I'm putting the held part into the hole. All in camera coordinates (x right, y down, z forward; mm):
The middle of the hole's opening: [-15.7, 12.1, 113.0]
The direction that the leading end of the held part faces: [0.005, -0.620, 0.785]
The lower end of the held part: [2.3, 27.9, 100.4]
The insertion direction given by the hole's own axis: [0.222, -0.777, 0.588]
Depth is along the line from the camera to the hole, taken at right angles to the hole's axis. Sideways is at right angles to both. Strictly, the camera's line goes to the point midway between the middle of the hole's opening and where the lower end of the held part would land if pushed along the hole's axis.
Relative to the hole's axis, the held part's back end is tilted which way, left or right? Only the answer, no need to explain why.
right
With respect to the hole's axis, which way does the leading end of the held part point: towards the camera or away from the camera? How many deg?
away, 17 degrees
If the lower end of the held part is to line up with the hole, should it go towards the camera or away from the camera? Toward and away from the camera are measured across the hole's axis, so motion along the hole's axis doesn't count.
away
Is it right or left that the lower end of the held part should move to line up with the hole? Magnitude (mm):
left, 21.6 mm
